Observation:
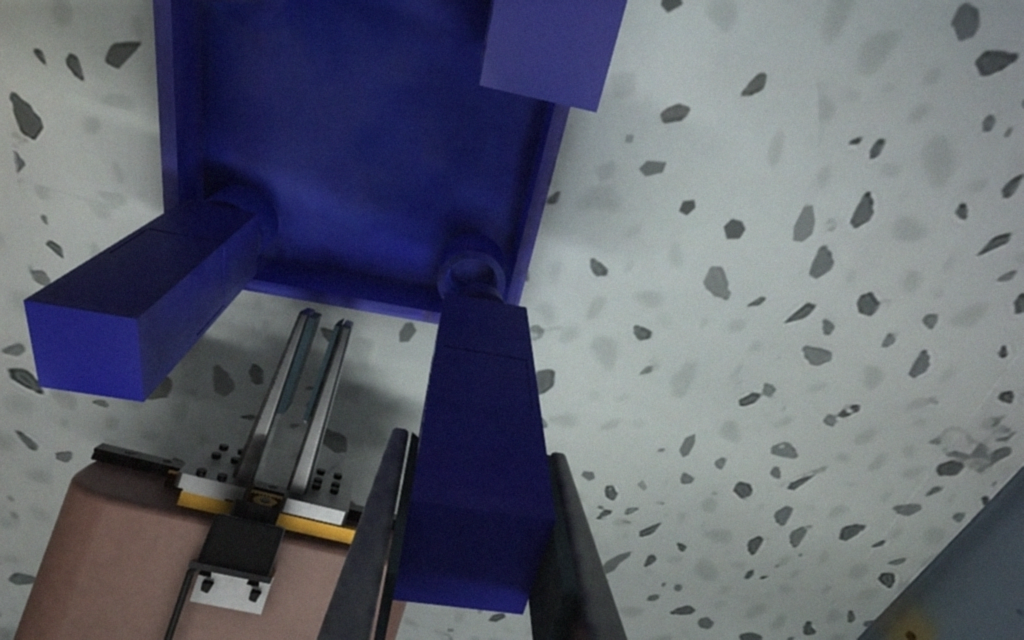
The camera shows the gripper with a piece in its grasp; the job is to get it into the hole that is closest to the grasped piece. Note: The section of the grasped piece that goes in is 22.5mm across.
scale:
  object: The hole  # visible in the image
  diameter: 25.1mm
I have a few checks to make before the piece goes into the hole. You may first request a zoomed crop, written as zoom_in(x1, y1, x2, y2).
zoom_in(330, 160, 650, 480)
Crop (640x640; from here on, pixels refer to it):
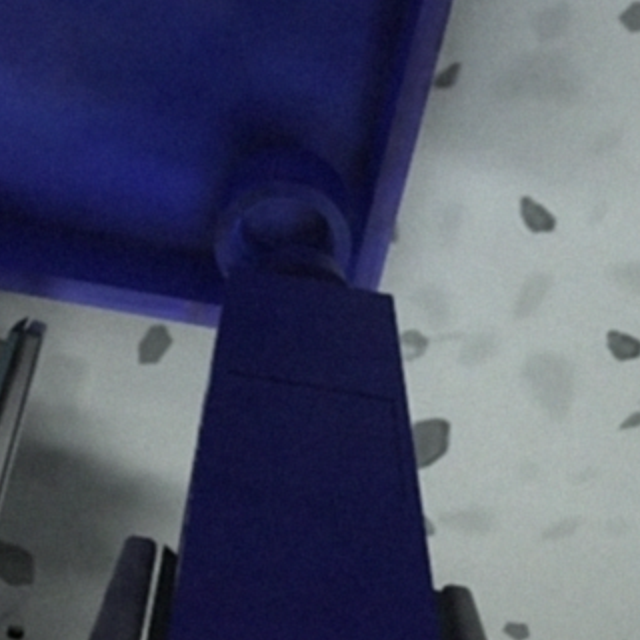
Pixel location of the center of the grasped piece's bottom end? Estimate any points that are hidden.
(297, 290)
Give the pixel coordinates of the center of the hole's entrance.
(282, 246)
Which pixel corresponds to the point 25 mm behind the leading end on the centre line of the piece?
(295, 349)
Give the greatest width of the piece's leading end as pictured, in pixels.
101
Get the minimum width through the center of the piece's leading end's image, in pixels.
91
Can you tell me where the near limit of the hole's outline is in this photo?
(284, 196)
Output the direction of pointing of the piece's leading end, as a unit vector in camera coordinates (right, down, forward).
[-0.04, -0.46, 0.89]
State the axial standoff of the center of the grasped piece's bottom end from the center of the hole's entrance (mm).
41
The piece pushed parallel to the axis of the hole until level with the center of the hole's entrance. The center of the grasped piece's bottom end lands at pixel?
(298, 212)
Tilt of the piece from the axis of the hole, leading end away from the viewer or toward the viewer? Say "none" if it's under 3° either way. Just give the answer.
none
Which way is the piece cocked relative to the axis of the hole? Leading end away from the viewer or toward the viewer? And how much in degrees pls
1° away
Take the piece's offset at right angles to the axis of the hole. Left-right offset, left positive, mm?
-3 mm
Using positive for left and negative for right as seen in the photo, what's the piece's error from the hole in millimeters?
-3 mm
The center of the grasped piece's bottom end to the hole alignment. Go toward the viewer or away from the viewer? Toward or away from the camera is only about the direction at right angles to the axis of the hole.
away
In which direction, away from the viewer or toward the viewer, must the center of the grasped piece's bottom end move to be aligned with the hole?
away
